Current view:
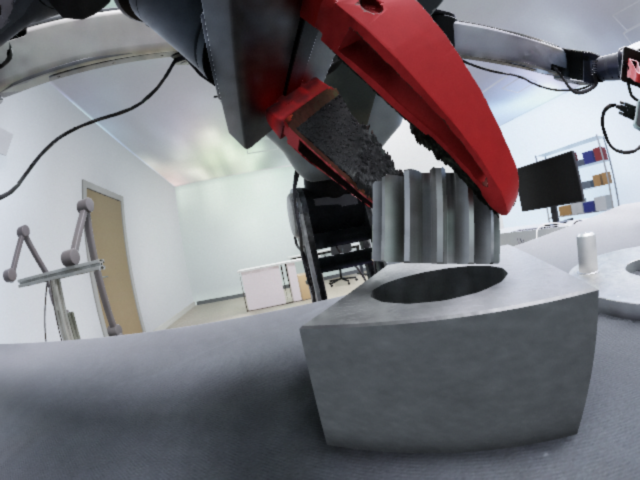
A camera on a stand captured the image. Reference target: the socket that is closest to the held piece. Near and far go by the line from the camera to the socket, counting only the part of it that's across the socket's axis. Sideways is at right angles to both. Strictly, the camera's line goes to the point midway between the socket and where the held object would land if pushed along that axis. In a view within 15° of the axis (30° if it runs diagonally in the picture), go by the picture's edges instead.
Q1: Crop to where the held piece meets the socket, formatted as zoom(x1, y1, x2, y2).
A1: zoom(290, 110, 580, 400)
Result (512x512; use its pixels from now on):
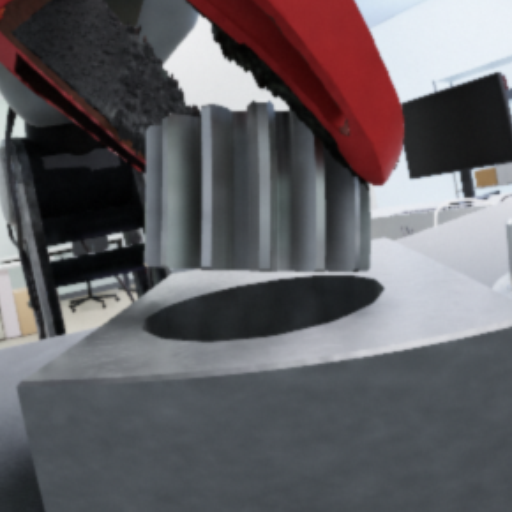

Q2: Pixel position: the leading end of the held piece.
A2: (256, 268)

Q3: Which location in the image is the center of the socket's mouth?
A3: (262, 302)

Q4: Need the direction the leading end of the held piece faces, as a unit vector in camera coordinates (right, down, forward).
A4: [-0.03, 1.00, -0.05]

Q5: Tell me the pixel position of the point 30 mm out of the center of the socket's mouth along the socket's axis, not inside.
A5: (234, 143)

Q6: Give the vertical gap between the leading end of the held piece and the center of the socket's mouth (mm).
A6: 7 mm

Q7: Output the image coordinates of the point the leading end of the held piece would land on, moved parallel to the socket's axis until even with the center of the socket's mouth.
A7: (261, 303)

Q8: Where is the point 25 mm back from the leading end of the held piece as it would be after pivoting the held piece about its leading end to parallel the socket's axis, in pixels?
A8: (231, 135)

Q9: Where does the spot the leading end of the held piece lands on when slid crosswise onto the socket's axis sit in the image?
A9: (257, 268)

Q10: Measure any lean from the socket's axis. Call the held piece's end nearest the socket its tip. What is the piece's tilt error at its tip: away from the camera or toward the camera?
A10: The tip is off by 7° toward the camera.

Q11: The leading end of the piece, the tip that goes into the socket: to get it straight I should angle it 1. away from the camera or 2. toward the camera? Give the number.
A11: 1

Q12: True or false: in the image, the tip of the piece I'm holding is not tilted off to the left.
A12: False

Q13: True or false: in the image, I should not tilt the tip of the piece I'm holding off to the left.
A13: True
